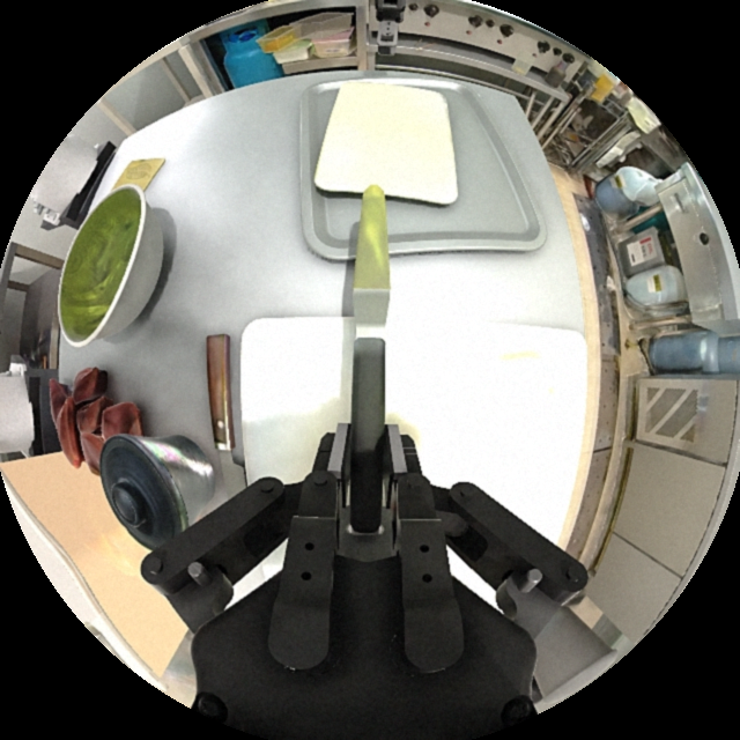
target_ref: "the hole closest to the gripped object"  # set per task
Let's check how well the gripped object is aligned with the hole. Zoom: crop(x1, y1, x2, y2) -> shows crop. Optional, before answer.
crop(270, 410, 430, 570)
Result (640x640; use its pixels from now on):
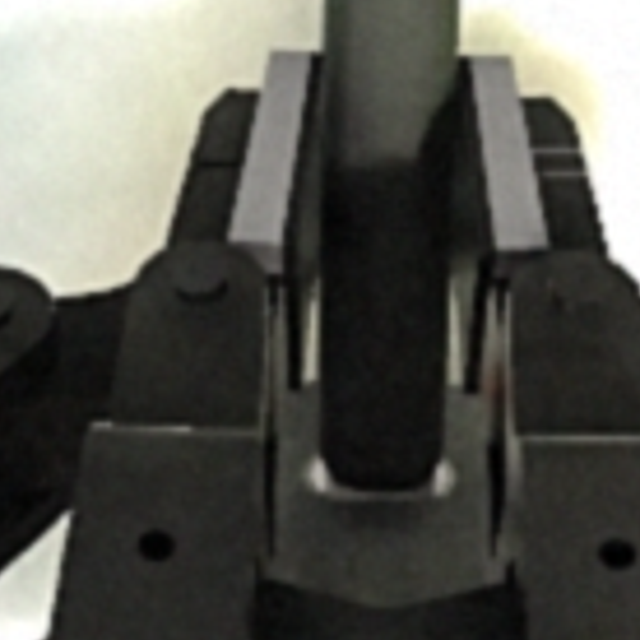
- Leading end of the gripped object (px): [379, 480]
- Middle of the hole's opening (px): [379, 474]
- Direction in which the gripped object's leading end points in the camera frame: [-0.02, 1.00, 0.01]
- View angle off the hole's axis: 55 deg
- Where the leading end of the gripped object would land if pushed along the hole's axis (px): [379, 491]
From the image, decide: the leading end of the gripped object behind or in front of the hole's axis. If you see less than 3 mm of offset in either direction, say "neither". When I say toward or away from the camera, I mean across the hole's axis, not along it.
In front
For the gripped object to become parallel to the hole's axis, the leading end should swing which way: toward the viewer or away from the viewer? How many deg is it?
0 deg
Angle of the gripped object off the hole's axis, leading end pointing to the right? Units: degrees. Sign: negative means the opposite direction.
0
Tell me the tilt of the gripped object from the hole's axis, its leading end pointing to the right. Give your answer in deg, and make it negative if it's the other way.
0
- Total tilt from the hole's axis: 0 deg
